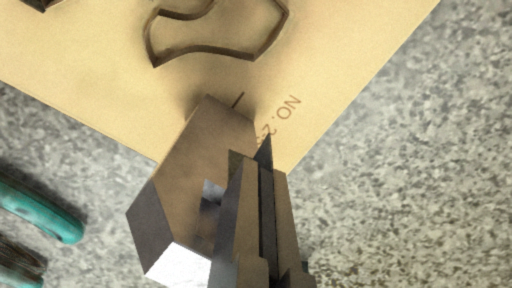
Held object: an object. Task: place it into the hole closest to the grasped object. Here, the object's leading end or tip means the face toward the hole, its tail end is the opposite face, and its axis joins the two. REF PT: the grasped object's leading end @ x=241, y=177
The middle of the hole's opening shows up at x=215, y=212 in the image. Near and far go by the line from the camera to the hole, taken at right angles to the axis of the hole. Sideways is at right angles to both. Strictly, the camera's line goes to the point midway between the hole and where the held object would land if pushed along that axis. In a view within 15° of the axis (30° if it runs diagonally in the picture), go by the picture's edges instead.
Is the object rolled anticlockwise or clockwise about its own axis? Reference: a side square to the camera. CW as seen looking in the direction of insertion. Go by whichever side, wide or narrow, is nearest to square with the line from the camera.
anticlockwise
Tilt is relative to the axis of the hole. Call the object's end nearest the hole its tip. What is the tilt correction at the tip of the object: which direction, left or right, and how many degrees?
Left, 8°
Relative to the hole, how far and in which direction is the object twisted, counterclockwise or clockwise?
It's twisted 2° counterclockwise.
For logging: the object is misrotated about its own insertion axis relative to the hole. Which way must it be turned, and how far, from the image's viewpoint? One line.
clockwise 2 degrees
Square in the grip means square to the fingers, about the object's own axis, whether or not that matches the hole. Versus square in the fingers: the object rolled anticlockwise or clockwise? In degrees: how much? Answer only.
anticlockwise, 1°
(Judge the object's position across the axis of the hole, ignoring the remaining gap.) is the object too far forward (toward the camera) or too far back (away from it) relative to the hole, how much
too far back, 7 mm
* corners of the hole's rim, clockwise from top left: x=205, y=178, x=233, y=193, x=227, y=250, x=194, y=233
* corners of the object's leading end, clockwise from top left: x=228, y=150, x=253, y=160, x=255, y=208, x=226, y=197
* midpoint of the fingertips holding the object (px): x=253, y=186
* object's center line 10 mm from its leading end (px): x=255, y=153
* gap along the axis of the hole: 1.1 cm
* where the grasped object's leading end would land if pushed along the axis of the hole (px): x=221, y=201
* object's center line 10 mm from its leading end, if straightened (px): x=259, y=156
